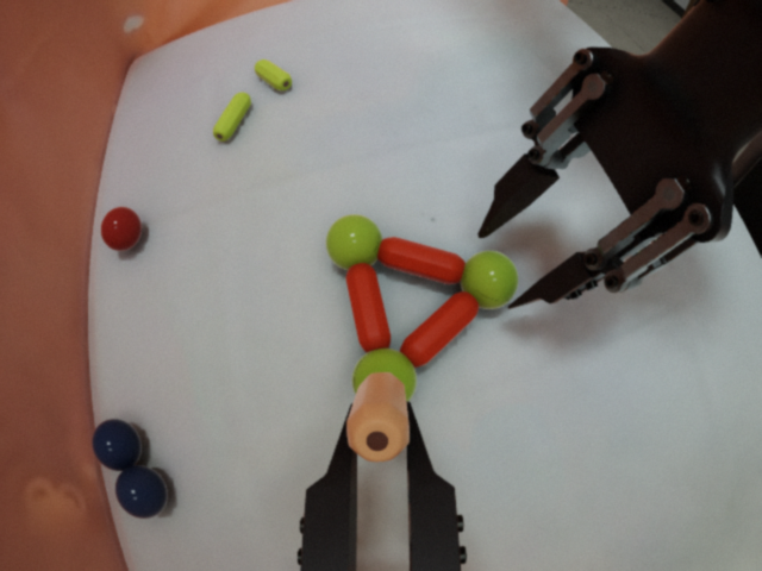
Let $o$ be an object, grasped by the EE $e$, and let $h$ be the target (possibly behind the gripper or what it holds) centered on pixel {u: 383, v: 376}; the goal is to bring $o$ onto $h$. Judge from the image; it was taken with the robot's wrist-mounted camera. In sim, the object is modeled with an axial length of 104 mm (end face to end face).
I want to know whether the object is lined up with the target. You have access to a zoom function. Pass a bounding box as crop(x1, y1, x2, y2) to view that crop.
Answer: crop(330, 330, 450, 450)
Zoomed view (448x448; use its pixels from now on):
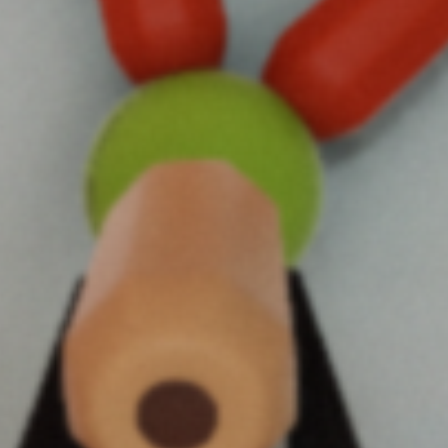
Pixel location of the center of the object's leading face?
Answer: (201, 168)
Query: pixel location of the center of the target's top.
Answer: (199, 175)
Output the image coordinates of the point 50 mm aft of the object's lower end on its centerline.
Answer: (187, 298)
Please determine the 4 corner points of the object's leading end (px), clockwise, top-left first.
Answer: (193, 55), (317, 161), (208, 278), (85, 174)
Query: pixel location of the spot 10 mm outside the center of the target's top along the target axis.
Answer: (197, 165)
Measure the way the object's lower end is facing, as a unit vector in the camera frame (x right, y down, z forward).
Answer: [0.03, 0.00, 1.00]
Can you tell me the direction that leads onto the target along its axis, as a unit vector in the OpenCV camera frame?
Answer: [0.04, 0.35, 0.93]
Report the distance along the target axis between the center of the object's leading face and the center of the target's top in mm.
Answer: Unclear when looking along the axis: roughly 1 to 21 mm. A look from the side would help.
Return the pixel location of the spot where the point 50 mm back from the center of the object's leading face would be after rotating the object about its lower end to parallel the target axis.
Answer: (185, 101)
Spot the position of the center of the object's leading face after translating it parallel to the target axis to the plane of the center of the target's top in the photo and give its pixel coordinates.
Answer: (202, 176)
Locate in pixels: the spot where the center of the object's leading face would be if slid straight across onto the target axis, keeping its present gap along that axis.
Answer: (197, 167)
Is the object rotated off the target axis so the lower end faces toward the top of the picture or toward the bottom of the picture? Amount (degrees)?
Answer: Up, 21°
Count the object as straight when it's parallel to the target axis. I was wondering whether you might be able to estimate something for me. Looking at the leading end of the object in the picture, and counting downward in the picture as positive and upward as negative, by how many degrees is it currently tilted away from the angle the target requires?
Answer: -21°
